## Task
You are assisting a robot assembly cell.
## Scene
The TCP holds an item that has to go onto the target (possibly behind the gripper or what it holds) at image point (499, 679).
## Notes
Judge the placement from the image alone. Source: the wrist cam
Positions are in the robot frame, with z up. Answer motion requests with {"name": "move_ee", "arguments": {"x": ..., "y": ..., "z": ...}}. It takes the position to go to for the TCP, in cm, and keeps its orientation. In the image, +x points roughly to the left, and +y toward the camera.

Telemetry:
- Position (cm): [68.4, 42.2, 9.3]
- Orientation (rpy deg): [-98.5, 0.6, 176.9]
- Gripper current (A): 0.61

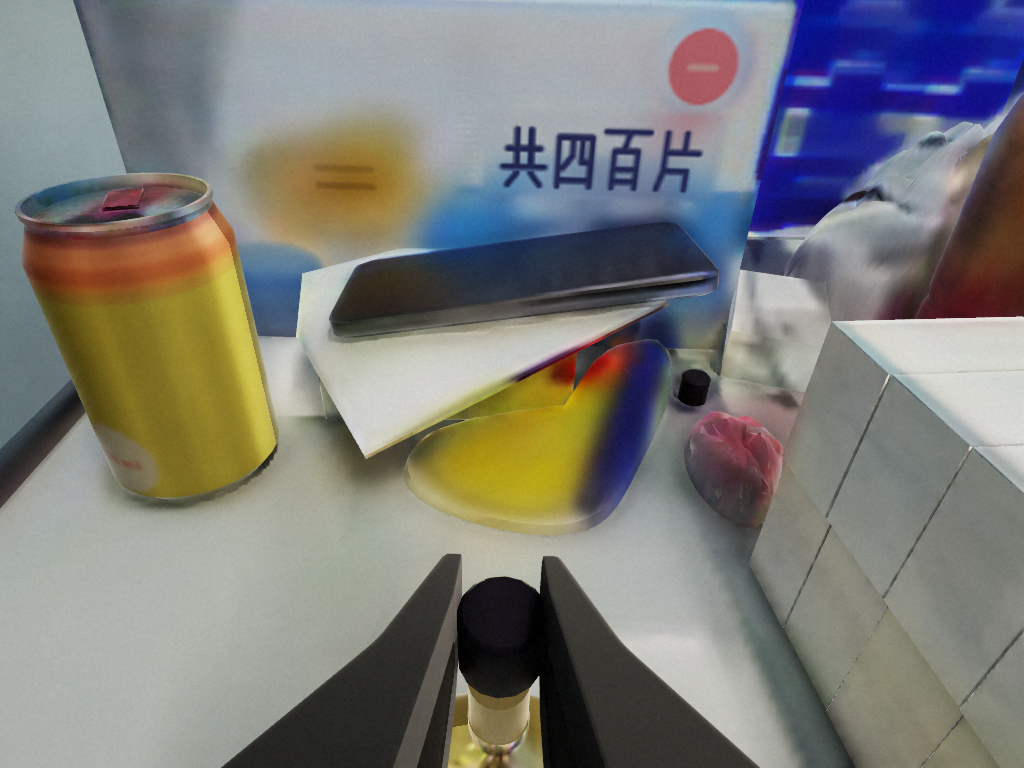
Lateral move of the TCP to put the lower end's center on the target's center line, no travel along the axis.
{"name": "move_ee", "arguments": {"x": 68.4, "y": 42.2, "z": 9.3}}
